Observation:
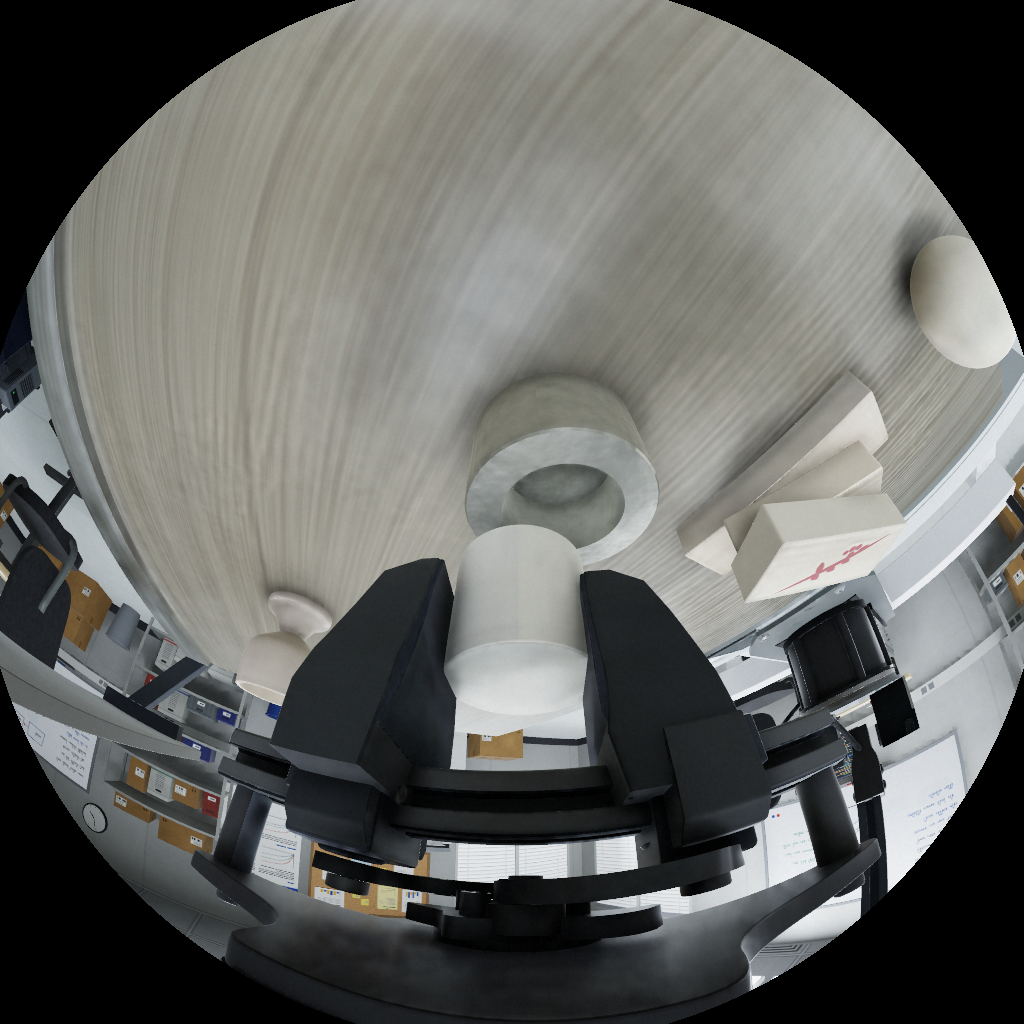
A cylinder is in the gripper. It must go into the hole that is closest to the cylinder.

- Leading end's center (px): [520, 572]
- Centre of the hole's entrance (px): [563, 512]
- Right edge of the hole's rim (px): [624, 508]
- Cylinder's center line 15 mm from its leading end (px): [521, 622]
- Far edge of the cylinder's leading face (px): [525, 611]
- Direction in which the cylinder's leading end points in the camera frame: [0.01, -0.58, 0.81]
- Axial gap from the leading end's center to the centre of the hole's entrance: 12 mm
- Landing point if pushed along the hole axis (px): [520, 532]

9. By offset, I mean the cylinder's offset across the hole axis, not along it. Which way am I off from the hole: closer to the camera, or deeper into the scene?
Deeper into the scene.

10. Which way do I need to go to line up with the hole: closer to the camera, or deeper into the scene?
Closer to the camera.

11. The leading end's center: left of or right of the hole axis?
Left

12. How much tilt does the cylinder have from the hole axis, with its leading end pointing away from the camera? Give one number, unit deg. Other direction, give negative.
11

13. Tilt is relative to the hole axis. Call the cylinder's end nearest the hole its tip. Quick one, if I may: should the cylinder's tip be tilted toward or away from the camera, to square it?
Toward

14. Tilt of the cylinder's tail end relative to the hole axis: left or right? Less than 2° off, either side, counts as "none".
none
